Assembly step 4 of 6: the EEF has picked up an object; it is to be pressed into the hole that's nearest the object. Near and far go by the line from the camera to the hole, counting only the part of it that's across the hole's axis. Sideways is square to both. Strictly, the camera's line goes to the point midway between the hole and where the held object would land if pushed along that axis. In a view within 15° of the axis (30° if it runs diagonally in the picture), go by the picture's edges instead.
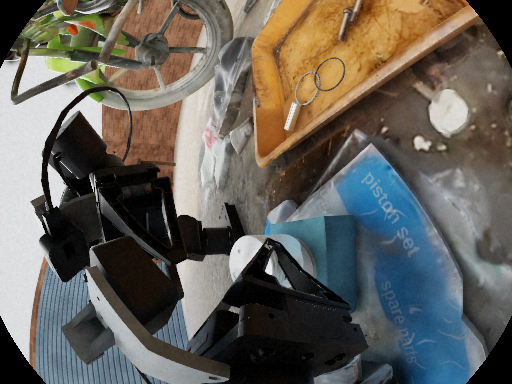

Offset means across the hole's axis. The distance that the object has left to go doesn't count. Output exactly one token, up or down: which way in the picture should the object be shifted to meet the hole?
down
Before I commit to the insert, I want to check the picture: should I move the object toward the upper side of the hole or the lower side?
Move it toward the lower side in the picture.
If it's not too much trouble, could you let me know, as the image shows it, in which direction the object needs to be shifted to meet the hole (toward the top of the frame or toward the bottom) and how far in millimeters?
Toward the bottom of the frame, 10.2 mm
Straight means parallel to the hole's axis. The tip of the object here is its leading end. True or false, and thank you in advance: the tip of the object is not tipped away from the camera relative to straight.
False
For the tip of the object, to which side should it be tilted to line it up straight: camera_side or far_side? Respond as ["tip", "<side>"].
["tip", "camera_side"]
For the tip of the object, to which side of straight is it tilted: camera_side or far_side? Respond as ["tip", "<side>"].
["tip", "far_side"]
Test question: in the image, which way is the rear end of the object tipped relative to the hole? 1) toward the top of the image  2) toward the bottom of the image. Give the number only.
2
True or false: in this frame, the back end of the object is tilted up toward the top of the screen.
False
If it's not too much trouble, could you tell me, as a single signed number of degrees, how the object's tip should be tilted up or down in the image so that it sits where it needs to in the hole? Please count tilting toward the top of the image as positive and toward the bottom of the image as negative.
-2°
